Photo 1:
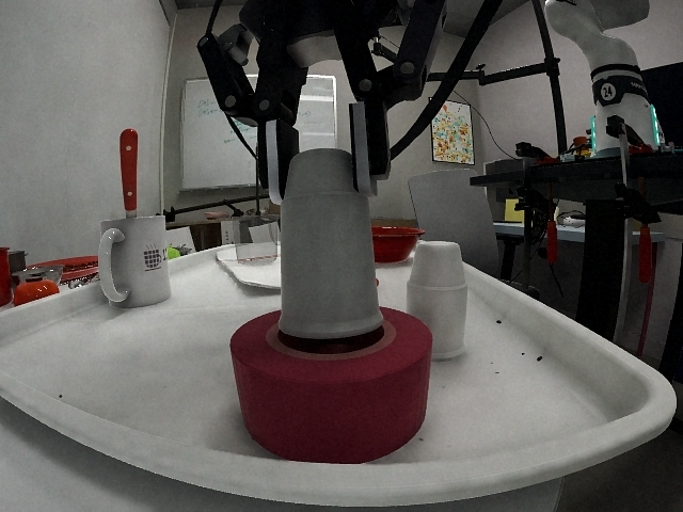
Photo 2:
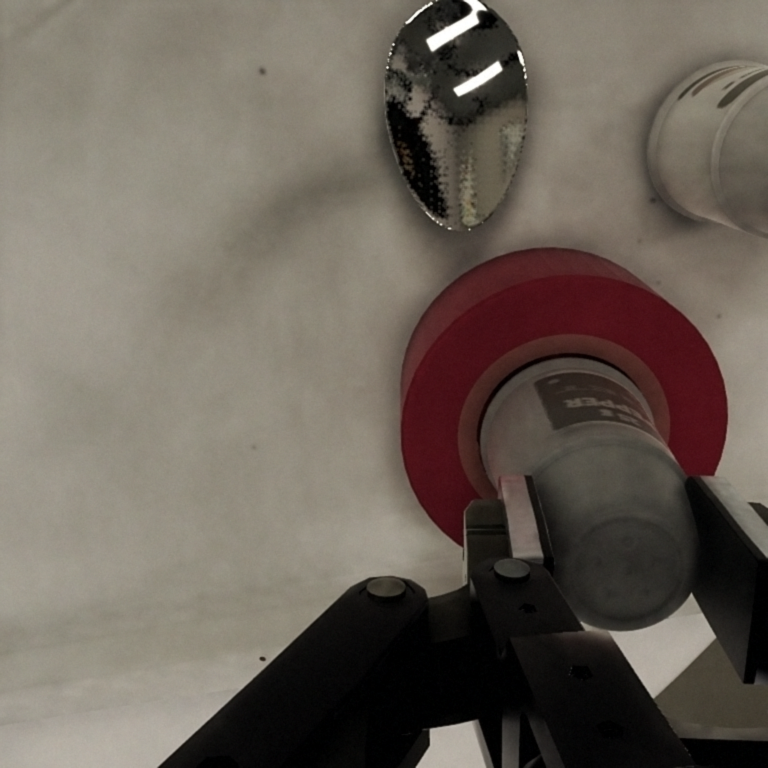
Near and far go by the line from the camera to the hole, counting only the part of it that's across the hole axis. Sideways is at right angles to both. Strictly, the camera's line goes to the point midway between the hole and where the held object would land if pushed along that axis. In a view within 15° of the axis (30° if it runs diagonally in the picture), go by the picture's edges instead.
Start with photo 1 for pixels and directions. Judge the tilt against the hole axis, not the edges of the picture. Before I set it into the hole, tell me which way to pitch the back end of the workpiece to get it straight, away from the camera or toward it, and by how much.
Toward the camera by 5.9°
